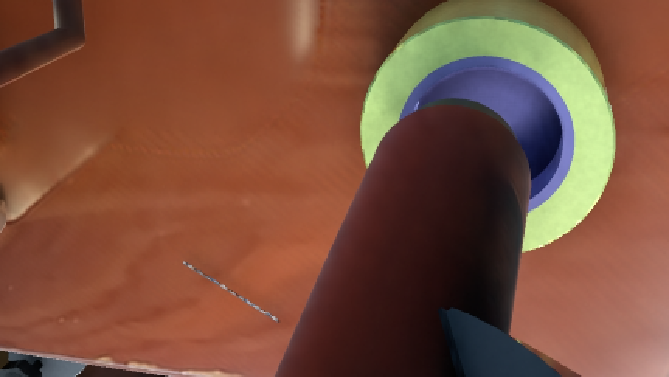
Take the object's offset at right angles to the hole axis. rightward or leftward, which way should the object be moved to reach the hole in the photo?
rightward
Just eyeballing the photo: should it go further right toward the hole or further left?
It should go further right.
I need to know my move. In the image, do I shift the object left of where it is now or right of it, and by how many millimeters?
Right of it, 5 mm
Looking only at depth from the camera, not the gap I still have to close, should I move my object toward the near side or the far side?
Toward the near side.
